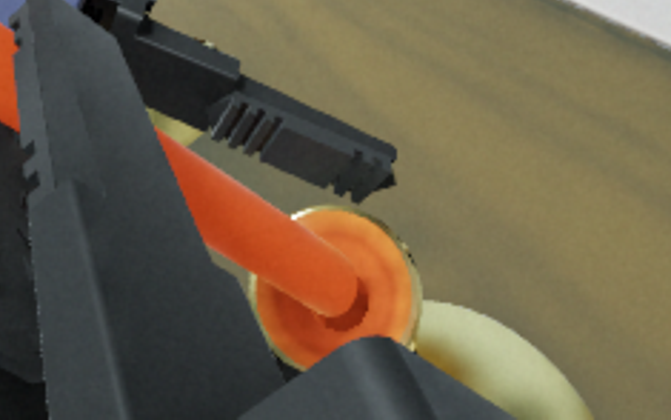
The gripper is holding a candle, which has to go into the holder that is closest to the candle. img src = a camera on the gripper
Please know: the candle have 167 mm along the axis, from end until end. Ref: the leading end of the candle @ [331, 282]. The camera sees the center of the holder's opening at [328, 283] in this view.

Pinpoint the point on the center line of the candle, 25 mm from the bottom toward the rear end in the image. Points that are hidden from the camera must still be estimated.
[252, 232]

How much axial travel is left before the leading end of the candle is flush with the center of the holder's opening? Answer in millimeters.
11 mm

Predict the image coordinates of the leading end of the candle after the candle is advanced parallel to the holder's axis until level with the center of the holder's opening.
[353, 314]

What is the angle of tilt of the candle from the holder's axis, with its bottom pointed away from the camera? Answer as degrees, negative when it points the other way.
4

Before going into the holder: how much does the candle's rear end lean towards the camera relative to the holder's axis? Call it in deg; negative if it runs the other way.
4

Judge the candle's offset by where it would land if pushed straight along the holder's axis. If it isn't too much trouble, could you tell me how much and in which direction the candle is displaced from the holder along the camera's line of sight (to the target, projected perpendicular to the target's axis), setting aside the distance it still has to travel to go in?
7 mm toward the camera

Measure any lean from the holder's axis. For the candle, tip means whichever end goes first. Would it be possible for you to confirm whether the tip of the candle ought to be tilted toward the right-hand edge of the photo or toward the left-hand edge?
It ought to be tilted toward the left-hand edge.

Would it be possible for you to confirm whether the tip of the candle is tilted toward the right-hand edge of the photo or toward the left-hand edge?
It is tilted toward the right-hand edge.
